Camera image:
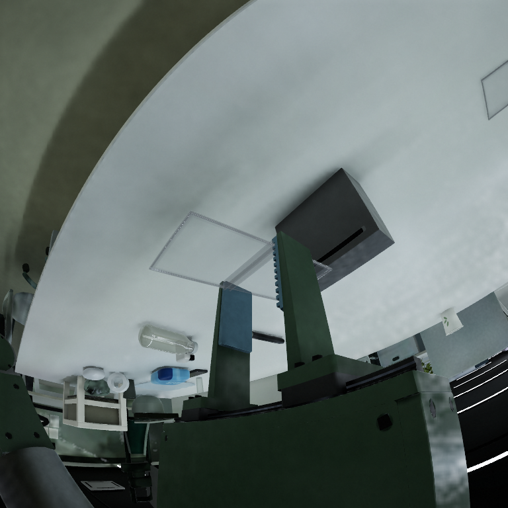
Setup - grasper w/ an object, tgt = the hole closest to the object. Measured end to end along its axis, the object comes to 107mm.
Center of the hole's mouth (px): (334, 250)
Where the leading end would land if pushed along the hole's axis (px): (311, 288)
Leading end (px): (305, 286)
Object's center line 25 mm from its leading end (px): (282, 280)
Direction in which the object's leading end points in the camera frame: [0.76, 0.26, 0.60]
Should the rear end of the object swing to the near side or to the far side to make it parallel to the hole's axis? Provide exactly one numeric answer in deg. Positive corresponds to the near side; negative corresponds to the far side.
-1
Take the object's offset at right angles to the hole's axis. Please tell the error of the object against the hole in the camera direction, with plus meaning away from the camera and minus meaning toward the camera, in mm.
+8.2 mm
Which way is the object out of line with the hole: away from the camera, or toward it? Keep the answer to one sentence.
It is out of line away from the camera.
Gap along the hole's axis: 6.2 mm
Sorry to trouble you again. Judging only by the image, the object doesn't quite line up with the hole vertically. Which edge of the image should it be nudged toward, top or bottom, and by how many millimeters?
Top, 32.1 mm
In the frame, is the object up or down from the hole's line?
It's down from the line in the frame.
